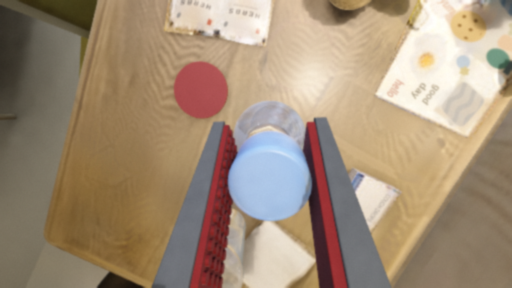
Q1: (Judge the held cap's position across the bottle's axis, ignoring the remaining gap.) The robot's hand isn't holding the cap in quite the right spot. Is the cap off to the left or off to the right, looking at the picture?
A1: It's off to the right.

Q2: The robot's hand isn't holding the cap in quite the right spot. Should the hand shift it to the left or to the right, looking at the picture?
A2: It should shift it to the left.

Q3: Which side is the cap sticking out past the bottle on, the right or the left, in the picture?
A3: right

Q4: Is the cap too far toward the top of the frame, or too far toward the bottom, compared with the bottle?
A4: Too far toward the bottom

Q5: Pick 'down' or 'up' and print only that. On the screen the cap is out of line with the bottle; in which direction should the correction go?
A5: up

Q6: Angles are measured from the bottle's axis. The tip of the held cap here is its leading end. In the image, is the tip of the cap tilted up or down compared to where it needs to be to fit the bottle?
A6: up
